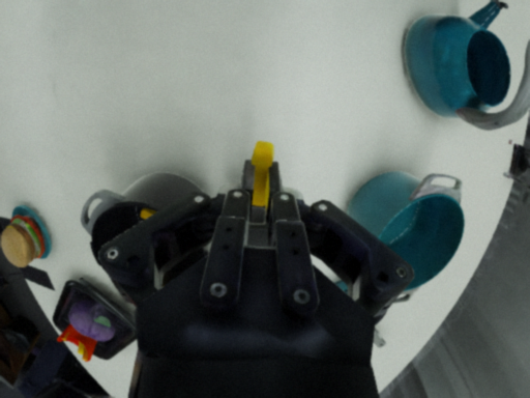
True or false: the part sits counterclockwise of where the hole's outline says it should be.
False.
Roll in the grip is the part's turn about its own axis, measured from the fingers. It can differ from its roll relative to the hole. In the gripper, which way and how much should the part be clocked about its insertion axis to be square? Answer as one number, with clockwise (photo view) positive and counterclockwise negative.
-8.4°
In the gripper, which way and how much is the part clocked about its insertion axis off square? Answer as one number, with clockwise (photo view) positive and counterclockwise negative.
8.4°
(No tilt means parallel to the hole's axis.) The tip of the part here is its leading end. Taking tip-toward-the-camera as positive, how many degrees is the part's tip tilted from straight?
-2.5 degrees
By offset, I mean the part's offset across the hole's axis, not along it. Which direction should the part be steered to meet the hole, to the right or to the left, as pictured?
It should be steered to the left.
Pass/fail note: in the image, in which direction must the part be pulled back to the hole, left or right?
Left
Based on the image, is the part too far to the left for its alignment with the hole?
No
